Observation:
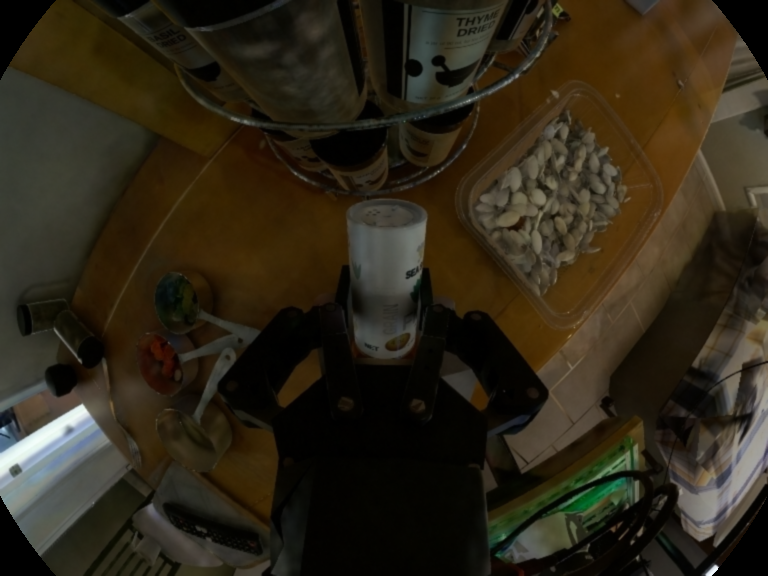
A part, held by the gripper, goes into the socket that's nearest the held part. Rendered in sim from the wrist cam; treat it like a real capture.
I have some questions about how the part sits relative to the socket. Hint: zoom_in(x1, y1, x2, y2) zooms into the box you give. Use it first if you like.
zoom_in(260, 140, 510, 390)
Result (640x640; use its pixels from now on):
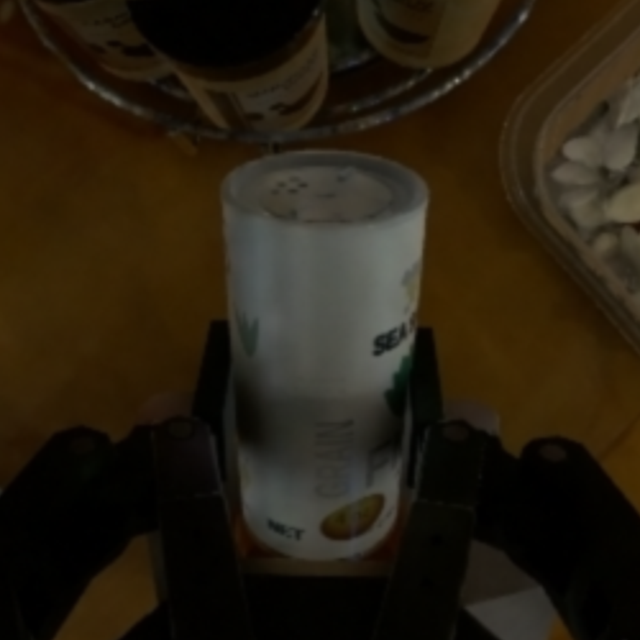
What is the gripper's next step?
Swing the part's rear end 4° farther from the camera, pivoting on its leading end. Shift the part 5 mm closer to the camera. Then slide it straight in.
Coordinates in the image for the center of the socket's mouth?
(321,526)
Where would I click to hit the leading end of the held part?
(319,508)
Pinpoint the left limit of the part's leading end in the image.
(241,507)
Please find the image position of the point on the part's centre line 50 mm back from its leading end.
(322,352)
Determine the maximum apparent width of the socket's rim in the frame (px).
173 px
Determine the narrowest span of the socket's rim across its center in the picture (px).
118 px
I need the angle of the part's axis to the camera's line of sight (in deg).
44°
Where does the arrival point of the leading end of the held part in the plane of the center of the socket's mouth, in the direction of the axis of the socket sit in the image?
(319,513)
